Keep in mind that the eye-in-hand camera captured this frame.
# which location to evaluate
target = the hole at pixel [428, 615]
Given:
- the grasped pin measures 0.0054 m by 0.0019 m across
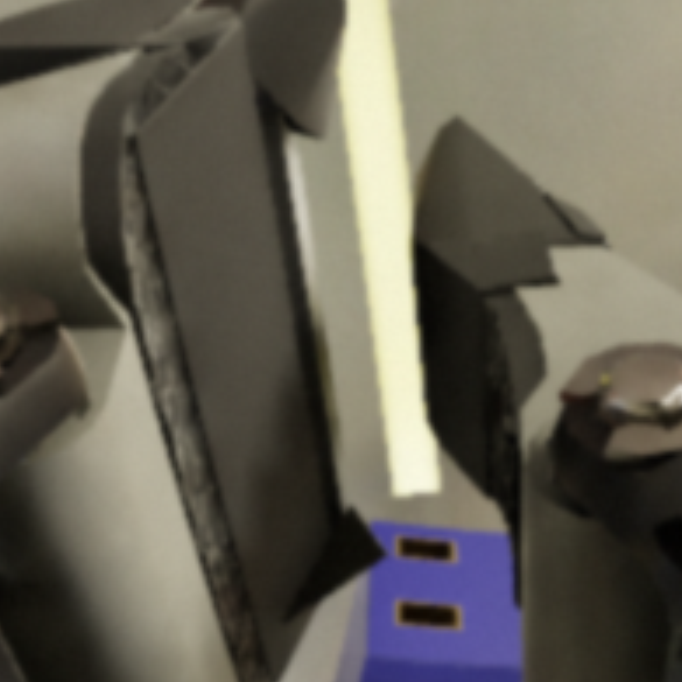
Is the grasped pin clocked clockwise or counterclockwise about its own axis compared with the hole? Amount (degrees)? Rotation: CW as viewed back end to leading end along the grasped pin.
Can't tell exactly from this view: probably between 2.0 deg clockwise and 28.0 deg counterclockwise. I'd look again from closer, or from another side.
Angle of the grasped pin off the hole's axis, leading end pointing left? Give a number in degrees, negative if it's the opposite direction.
-13.5
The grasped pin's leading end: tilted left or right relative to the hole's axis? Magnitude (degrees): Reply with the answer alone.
13.5 deg right
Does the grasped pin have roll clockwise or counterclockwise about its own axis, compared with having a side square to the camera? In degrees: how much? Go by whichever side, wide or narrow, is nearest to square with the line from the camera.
Hard to tell from this view: somewhere between 9.0 deg clockwise and 21.0 deg counterclockwise. I'd look again from closer, or from another side.
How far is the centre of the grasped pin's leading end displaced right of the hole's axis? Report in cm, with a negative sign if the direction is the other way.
-0.54
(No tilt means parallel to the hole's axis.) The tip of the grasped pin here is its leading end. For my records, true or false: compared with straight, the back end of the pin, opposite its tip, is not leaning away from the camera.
True
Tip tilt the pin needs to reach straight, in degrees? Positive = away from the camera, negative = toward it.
-8.3°
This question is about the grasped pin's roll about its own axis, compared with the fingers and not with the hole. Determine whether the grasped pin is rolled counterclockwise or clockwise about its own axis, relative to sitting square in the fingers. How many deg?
Can't tell exactly from this view: somewhere between 21.0 deg clockwise and 9.0 deg counterclockwise. A closer look or another angle would help.
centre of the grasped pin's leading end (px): (416, 487)
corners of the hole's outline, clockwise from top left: (399, 601), (456, 607), (457, 628), (399, 622)
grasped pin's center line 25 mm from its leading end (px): (397, 317)
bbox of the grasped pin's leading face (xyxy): [393, 480, 439, 495]
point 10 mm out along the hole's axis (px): (443, 560)
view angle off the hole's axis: 46.7 deg
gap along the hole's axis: 2.15 cm
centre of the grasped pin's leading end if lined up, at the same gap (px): (462, 491)
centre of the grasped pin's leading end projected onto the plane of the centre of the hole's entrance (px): (386, 612)
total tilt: 15.8 deg
